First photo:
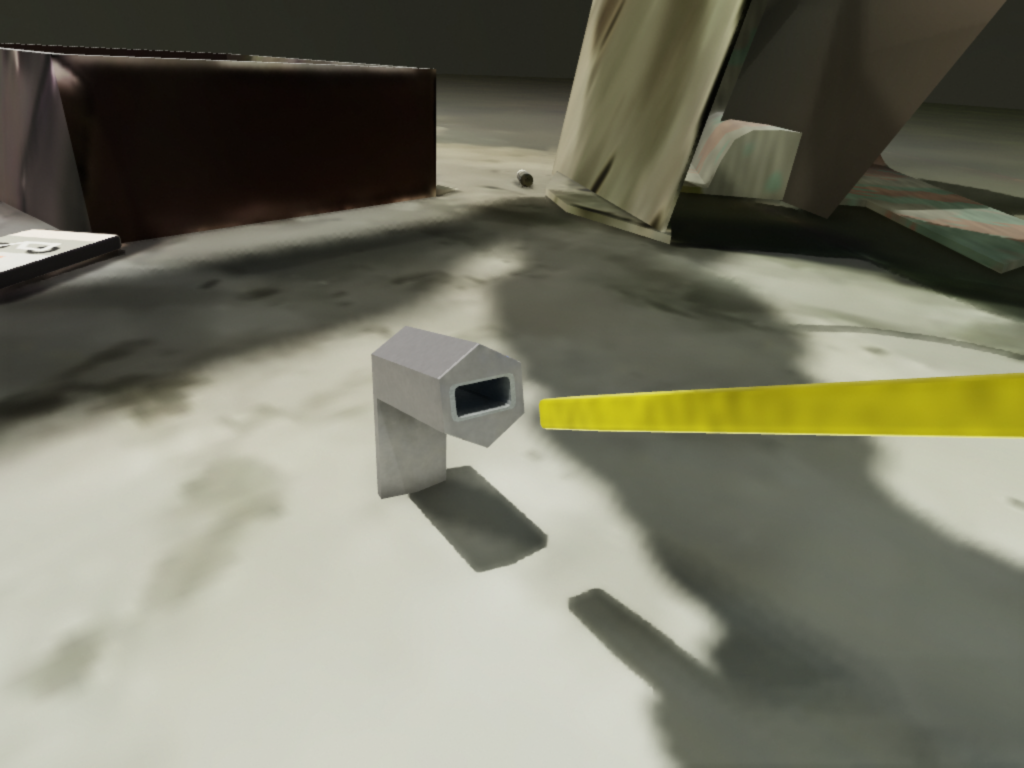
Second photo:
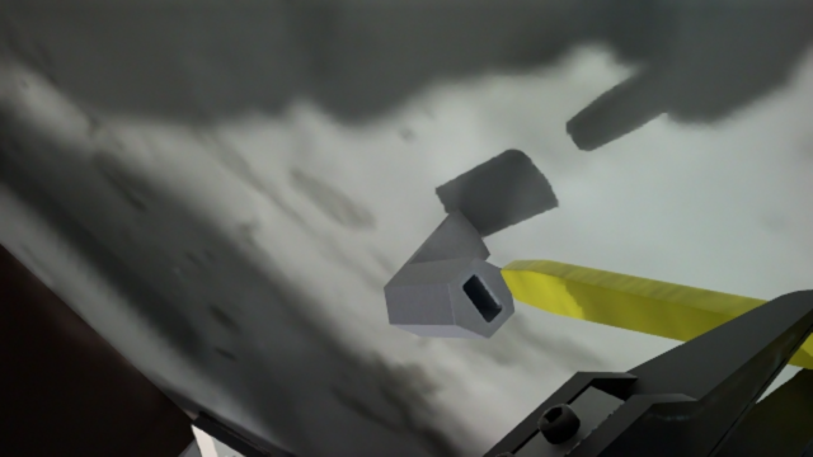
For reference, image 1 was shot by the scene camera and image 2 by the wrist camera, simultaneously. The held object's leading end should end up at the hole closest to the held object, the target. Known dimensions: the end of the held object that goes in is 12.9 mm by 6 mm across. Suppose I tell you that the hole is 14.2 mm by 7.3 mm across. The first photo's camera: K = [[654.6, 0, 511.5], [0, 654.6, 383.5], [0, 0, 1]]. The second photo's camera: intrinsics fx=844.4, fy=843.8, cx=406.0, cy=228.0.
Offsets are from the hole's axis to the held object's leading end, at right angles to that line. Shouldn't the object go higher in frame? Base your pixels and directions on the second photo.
No
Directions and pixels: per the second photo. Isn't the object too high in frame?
Yes
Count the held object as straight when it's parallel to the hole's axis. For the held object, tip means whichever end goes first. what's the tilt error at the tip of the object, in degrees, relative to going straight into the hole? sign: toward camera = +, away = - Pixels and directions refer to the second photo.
-10°
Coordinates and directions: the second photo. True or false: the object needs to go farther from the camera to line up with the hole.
True
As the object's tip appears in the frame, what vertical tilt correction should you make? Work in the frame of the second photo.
Tip tilted down
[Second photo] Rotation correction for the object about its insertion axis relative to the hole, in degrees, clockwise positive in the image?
-7
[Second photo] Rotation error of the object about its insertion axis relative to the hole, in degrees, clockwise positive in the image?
+7
